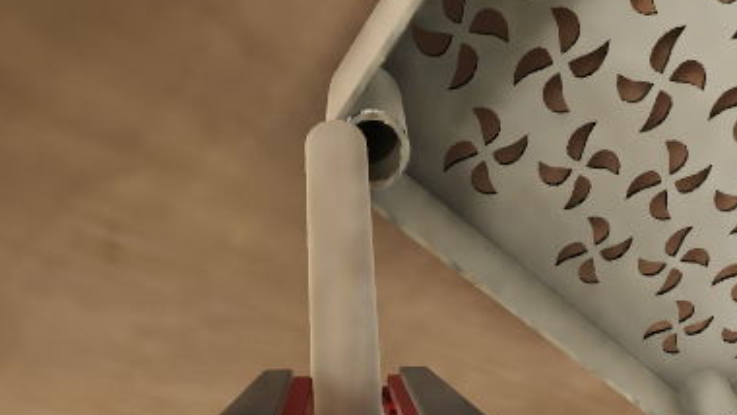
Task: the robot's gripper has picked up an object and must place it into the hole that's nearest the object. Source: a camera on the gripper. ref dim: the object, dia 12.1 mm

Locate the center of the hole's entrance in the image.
(371, 152)

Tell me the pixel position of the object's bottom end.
(336, 145)

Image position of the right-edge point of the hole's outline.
(401, 151)

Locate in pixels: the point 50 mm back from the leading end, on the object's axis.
(345, 367)

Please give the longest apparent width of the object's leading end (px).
61 px

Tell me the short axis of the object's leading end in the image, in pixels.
52 px

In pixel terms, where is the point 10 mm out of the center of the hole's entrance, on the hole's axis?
(374, 175)

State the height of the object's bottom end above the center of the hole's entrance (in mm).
7.6 mm

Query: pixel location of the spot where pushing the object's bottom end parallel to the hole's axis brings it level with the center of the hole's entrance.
(335, 128)

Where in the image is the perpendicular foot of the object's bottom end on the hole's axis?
(373, 169)

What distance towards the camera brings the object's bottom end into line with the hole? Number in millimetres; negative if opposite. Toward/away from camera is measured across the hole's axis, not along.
-4.9

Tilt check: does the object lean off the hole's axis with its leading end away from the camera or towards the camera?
towards

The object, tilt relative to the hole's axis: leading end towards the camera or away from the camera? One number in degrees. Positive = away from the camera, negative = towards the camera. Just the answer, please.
-20

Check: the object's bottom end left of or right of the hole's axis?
left
